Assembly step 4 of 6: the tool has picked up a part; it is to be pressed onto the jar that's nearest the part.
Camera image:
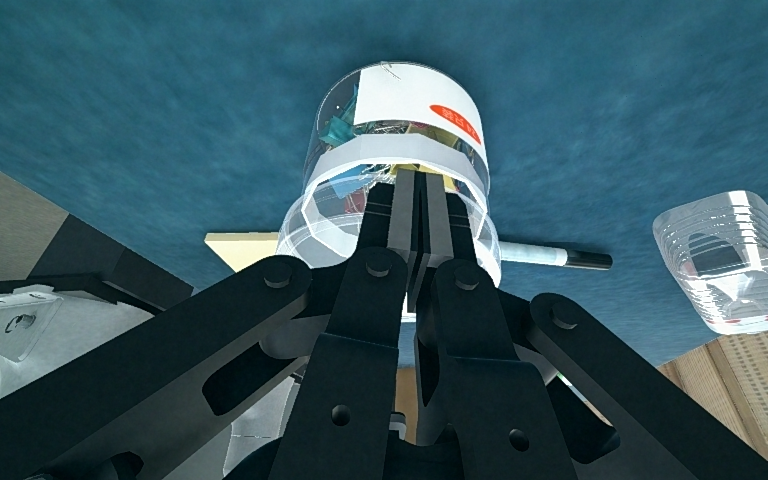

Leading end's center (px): (388, 248)
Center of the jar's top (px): (392, 224)
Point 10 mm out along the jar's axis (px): (392, 241)
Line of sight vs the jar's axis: 56 degrees
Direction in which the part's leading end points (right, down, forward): [0.08, -0.83, 0.56]
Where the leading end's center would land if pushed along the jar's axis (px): (389, 223)
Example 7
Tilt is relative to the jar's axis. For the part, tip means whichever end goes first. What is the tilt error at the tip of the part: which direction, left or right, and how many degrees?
Right, 2°
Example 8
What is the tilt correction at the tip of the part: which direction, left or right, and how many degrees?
Left, 2°
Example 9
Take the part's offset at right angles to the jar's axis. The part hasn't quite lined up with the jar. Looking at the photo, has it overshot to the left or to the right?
It has overshot to the left.
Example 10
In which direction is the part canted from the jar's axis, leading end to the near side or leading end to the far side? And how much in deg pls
2 degrees to the far side
